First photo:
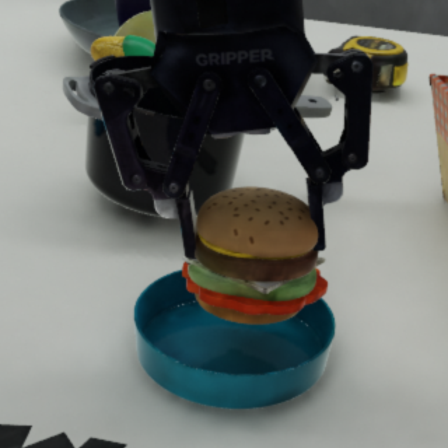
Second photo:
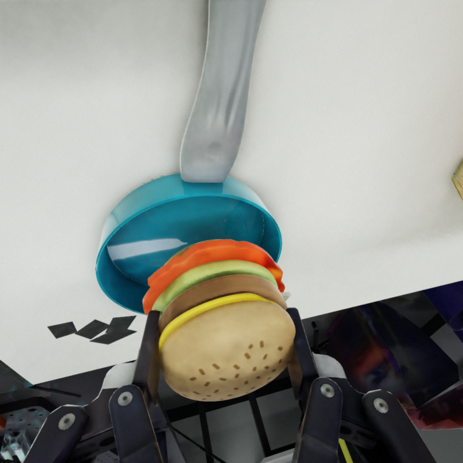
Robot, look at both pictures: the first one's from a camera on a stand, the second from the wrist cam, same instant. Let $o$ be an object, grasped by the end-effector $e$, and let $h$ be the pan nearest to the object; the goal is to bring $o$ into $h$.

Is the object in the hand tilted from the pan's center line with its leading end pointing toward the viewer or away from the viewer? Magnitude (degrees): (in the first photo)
5 degrees toward
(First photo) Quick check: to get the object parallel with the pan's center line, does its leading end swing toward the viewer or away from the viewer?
Away
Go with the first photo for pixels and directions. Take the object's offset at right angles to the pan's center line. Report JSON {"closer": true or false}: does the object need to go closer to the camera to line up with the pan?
{"closer": true}
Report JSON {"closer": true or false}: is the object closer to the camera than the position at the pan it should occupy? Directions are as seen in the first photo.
{"closer": false}
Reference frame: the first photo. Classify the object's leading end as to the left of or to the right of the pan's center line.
Right
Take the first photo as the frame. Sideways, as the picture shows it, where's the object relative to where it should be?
Too far right
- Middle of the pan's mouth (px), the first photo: (236, 315)
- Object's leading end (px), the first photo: (248, 301)
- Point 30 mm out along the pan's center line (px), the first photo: (241, 270)
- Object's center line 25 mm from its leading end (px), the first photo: (253, 261)
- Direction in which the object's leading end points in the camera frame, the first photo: [-0.15, 0.89, 0.43]
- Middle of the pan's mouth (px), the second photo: (196, 267)
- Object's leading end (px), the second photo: (208, 274)
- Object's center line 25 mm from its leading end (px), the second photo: (217, 309)
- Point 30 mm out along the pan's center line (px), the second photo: (205, 309)
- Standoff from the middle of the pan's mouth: 8.8 mm
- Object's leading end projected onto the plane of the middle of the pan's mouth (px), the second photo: (205, 263)
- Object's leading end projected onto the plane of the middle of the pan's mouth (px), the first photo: (247, 314)
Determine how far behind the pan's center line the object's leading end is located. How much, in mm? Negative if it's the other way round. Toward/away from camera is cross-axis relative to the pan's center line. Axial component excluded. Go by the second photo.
-1.4
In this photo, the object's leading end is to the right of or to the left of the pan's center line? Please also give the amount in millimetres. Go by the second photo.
6.3 mm right
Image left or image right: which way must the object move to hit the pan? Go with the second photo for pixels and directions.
Image left
